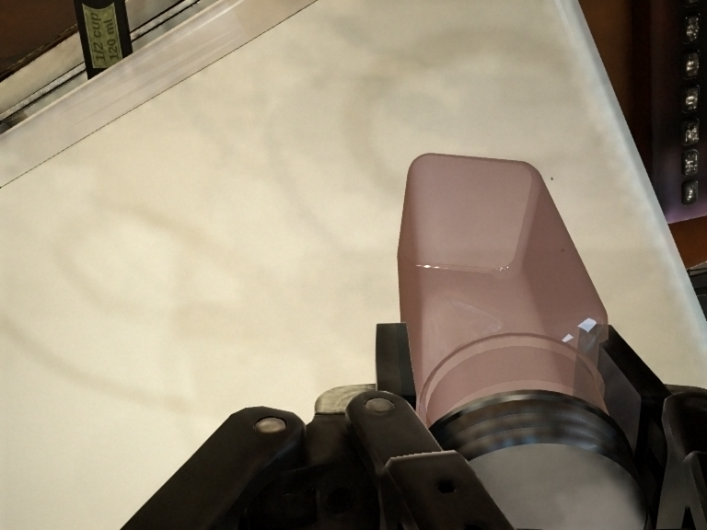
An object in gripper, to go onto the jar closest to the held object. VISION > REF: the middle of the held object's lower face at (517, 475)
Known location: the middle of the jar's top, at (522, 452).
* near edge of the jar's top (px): (510, 381)
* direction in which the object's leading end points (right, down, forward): [0.03, -0.51, 0.86]
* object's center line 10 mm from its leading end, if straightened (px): (524, 517)
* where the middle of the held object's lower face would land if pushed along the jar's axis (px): (513, 455)
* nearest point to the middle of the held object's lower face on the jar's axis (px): (526, 473)
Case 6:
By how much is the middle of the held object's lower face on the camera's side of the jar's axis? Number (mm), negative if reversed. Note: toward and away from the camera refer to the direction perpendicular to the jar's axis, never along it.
0
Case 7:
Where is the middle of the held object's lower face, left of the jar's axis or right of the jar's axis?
left
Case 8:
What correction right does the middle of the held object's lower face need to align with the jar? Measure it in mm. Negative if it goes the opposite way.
2
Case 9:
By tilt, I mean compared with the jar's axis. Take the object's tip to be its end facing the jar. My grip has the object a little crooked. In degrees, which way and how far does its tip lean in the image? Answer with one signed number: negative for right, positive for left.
2°
